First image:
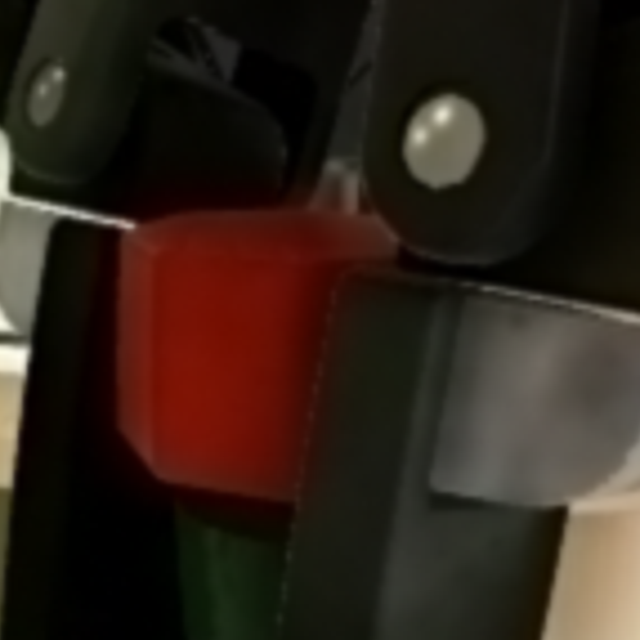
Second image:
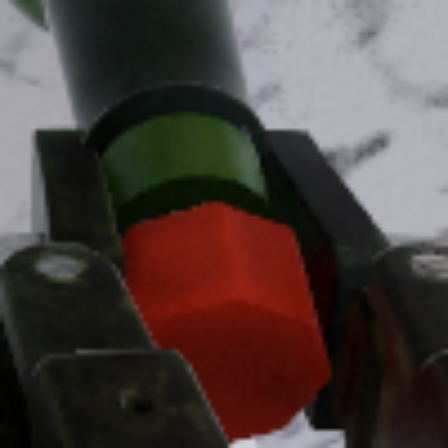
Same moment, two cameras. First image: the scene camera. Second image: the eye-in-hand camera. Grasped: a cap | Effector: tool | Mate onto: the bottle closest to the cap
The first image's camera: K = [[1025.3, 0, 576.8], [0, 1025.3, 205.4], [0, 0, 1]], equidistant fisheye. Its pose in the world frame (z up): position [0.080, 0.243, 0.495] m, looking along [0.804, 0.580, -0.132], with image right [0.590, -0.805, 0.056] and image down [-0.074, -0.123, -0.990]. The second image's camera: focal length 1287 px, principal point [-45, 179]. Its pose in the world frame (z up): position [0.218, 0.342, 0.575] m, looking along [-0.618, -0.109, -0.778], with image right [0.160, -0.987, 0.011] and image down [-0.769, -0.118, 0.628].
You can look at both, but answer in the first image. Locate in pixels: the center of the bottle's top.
[308, 484]
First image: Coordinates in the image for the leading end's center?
[292, 433]
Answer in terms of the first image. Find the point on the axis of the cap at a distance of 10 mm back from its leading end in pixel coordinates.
[292, 295]
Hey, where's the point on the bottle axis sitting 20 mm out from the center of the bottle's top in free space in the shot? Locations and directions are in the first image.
[307, 215]
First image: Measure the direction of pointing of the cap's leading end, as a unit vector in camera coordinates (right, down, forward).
[-0.06, 0.99, 0.12]
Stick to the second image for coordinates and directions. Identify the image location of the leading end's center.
[199, 285]
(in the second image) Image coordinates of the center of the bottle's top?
[190, 243]
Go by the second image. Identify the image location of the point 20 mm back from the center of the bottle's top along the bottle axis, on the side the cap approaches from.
[219, 372]
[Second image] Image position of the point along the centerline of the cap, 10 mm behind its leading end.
[213, 348]
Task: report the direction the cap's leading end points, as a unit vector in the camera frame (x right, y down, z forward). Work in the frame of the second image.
[-0.01, -0.62, 0.78]
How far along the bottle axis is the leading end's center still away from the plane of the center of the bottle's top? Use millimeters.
4.8 mm
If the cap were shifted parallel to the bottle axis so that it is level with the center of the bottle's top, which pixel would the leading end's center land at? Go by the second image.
[192, 256]
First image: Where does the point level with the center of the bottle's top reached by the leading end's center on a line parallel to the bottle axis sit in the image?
[294, 494]
